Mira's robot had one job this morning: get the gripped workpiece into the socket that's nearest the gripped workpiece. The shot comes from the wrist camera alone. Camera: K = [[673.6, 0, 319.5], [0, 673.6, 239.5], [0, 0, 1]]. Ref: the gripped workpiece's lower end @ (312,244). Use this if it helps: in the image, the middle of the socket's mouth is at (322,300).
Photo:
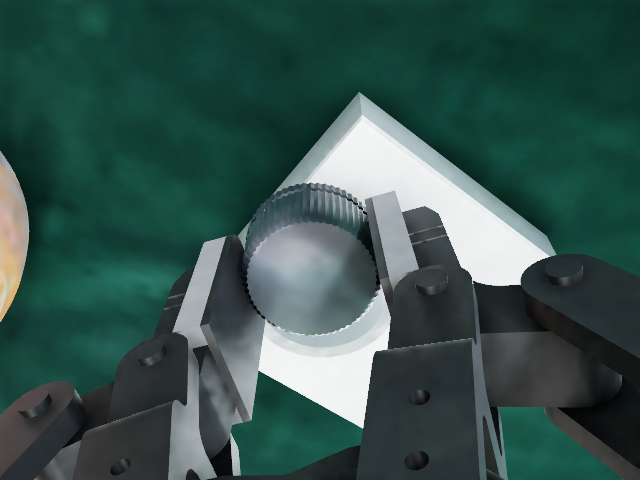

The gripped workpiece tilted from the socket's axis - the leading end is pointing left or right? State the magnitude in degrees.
0.1 degrees left

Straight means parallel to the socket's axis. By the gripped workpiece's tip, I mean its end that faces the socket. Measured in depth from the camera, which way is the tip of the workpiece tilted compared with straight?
Away from the camera

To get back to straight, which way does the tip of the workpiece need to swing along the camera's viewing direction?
Toward the camera

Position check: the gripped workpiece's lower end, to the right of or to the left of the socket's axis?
Left

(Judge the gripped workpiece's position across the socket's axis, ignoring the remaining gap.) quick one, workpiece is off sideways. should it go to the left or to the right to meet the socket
to the right

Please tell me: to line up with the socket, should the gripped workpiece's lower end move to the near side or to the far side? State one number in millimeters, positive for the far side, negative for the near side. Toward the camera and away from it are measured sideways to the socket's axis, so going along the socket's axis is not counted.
19

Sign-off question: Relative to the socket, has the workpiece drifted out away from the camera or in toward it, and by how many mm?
In toward the camera, 19 mm
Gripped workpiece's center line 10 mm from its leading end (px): (312,264)
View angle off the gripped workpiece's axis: 26.2 degrees
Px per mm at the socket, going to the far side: 3.2
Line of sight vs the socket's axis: 37.7 degrees
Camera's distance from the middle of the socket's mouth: 16.6 cm
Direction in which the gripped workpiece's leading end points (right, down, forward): [0.00, -0.44, 0.90]
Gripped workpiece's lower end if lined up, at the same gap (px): (322,309)
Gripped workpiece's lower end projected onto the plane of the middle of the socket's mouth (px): (312,235)
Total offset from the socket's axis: 19 mm
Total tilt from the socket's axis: 6.8 degrees
